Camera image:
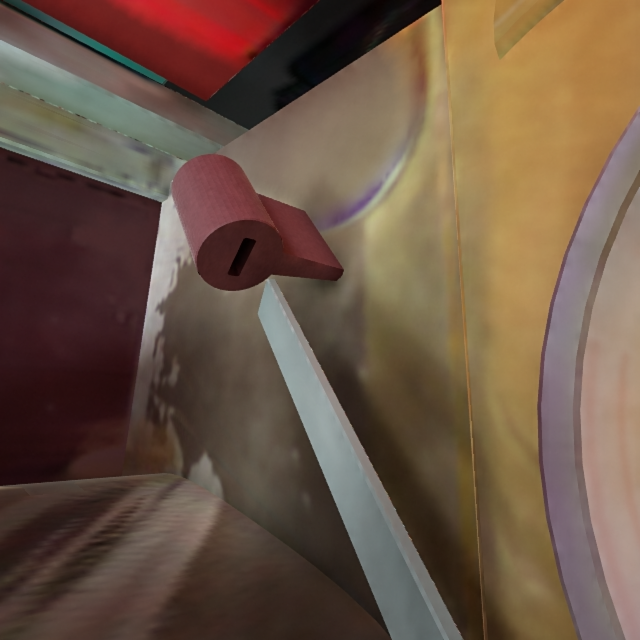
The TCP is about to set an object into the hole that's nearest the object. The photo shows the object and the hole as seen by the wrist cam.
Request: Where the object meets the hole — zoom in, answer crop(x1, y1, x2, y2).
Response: crop(160, 170, 410, 420)
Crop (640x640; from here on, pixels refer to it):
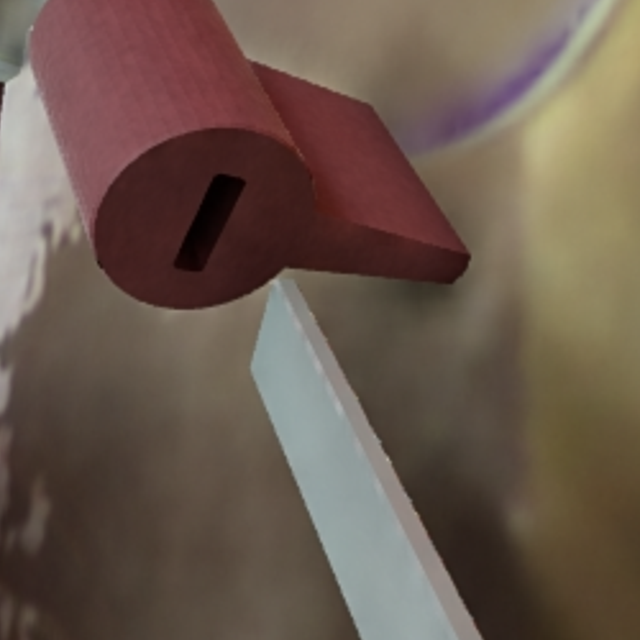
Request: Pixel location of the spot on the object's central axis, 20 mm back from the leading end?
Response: [325, 440]
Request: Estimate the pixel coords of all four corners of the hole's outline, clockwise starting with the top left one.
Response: [215, 172], [247, 179], [201, 273], [170, 268]
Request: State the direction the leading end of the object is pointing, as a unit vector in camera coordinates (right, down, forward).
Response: [-0.34, -0.57, 0.75]
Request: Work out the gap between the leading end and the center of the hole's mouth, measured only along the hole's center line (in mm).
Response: 10.6
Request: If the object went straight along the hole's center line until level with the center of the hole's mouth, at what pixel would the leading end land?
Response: [242, 261]
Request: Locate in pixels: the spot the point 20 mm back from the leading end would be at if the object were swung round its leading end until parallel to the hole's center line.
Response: [337, 464]
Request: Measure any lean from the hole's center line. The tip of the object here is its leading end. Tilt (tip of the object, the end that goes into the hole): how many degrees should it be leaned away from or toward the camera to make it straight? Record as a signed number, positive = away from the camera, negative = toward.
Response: -11°
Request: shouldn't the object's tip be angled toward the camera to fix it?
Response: yes
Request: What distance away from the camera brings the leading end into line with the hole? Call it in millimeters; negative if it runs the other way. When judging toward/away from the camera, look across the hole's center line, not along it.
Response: -6.9
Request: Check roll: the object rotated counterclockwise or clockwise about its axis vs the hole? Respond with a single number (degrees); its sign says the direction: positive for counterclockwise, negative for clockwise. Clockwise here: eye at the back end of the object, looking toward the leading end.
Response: +9
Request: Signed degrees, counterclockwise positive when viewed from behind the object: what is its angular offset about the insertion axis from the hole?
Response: +9
